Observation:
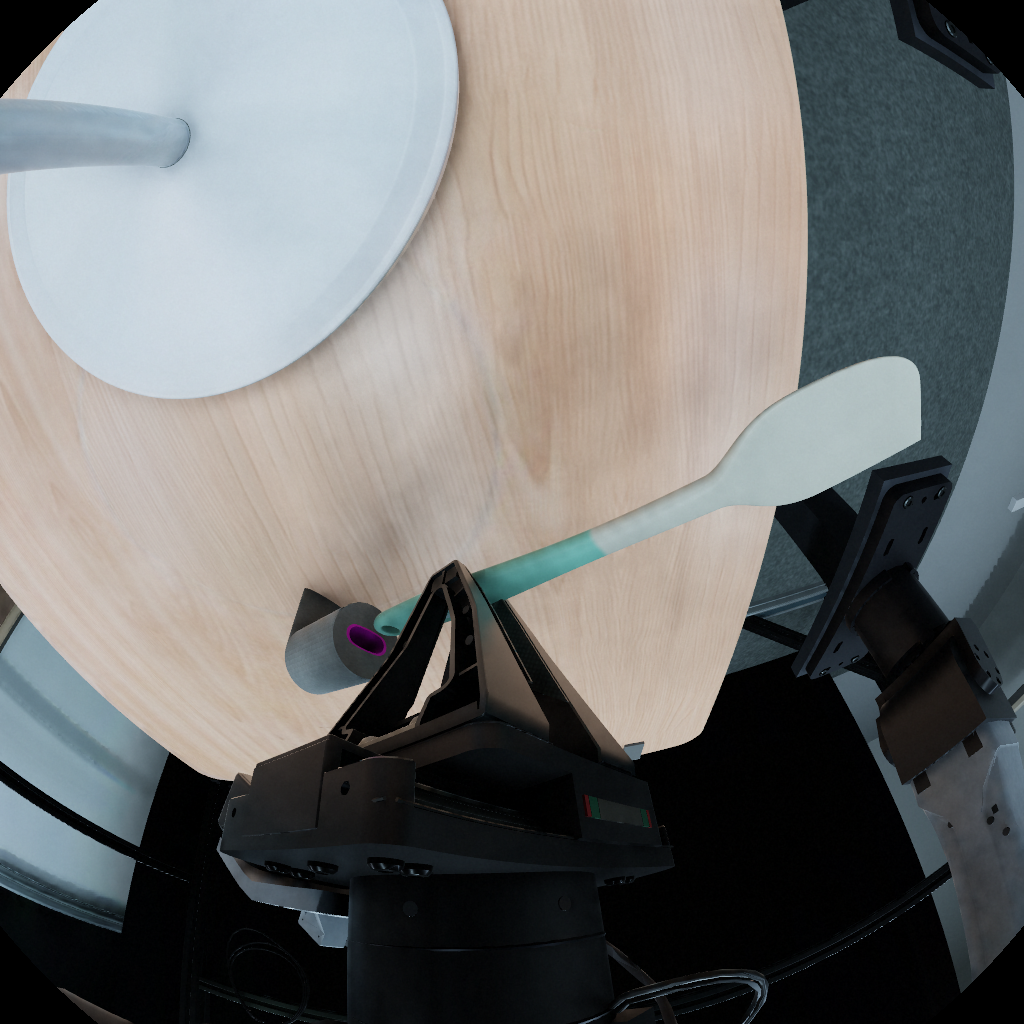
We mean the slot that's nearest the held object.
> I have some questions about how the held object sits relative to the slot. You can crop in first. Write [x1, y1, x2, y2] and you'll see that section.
[320, 580, 430, 690]
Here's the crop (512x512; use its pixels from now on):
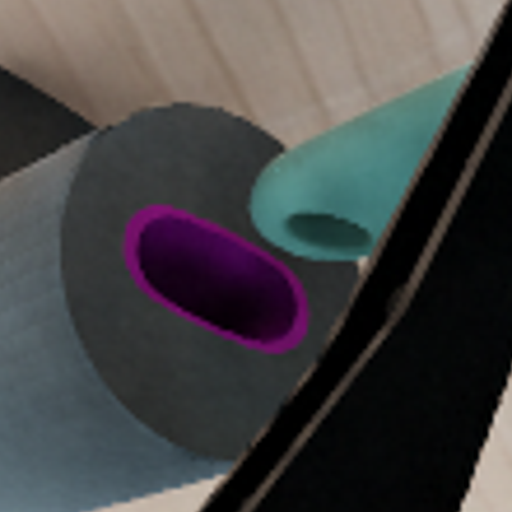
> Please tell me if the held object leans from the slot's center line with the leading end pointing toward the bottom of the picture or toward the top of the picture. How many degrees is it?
Up, 1.7°
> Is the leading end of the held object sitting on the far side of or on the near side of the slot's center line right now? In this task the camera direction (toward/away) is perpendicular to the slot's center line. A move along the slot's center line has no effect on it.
Far side
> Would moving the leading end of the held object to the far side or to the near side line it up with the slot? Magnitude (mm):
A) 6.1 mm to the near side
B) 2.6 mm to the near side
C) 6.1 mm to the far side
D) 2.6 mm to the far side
B
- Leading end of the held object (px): [277, 225]
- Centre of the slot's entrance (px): [218, 280]
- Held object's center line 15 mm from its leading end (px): [381, 186]
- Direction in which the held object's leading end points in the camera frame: [-0.78, 0.39, 0.48]
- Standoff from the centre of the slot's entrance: 8.2 mm
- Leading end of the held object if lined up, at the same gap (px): [268, 259]
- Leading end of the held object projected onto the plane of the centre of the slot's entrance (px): [227, 247]
